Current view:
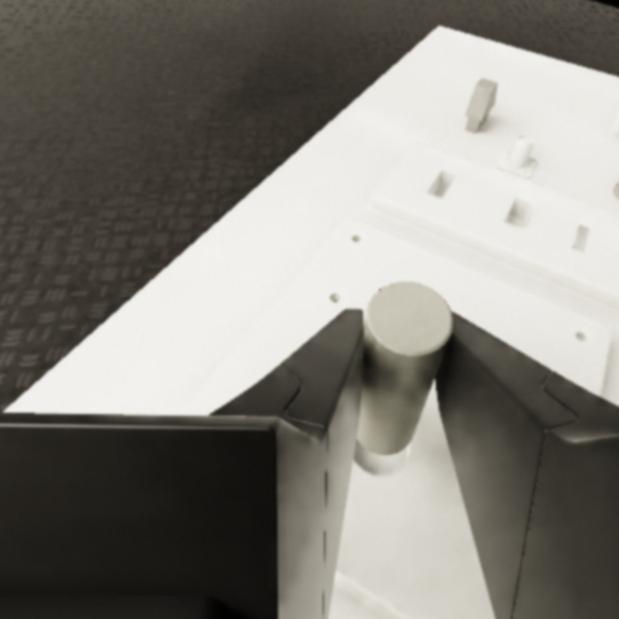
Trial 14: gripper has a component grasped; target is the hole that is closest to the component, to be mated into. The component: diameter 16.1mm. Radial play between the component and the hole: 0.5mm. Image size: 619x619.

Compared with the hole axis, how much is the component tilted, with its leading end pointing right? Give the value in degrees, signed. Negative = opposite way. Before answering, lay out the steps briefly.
Leading end at (384, 423)
30 mm back along its center line: (397, 366)
If it were straight, that would be at (396, 364)
The difference has a component of 1.5 px right
At about 4.73 px/mm, that's 1.5 / 4.73 = 0.3 mm
Its top leans asin(0.3 / 30) = 1° that way, so its leading end points left
Answer: -1

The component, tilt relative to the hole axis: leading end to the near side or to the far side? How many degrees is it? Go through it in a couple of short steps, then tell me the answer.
If it were straight, the component would be seen about 24° from end-on
It's seen about 23° from end-on
Its top leans 24 - 23 = 1° to the near side, so its leading end points to the far side
Answer: 1° to the far side
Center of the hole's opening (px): (380, 443)
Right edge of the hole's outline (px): (409, 450)
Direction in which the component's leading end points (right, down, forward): [-0.09, 0.69, 0.72]
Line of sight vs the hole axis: 21°
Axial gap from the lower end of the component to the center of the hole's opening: 18.3 mm
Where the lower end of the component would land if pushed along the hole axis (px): (378, 450)
